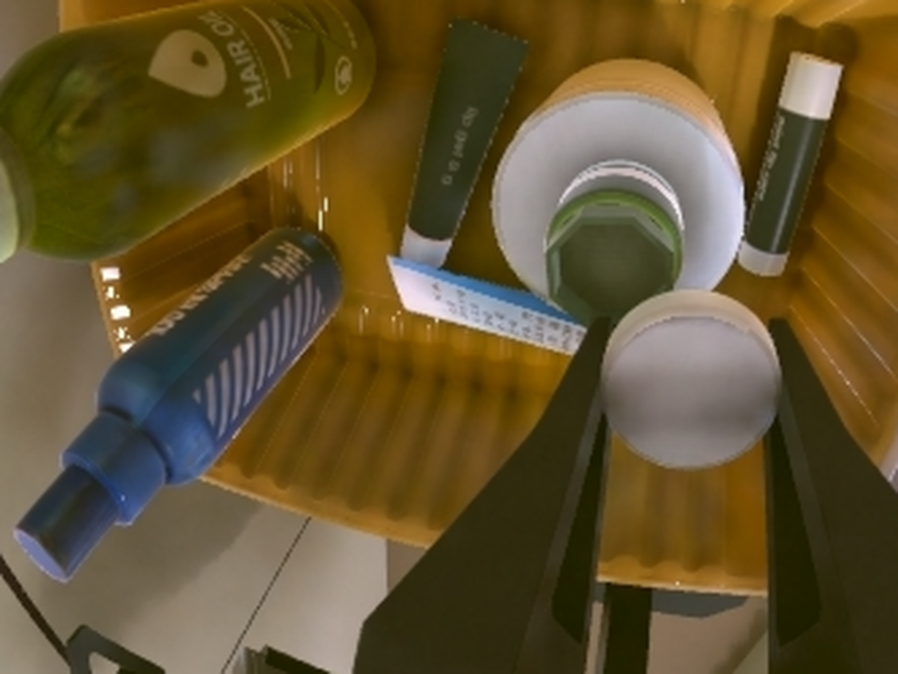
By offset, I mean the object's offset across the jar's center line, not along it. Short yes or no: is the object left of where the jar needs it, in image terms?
No
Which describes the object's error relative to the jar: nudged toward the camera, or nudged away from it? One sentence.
It's nudged away from the camera.
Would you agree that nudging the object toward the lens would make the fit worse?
No
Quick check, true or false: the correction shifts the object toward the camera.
True
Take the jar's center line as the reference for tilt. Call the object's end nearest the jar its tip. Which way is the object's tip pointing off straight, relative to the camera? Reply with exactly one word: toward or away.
away
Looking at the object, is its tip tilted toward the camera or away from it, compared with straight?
away
